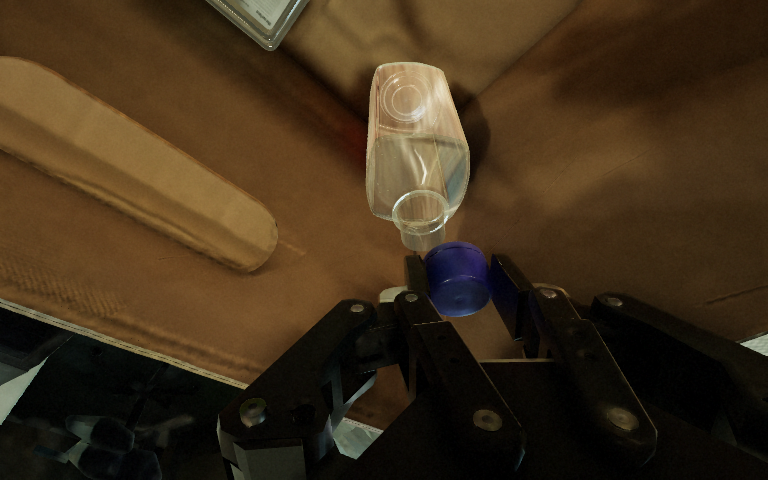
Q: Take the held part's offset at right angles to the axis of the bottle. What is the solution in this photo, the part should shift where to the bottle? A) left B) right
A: A

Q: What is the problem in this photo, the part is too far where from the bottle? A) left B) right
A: B
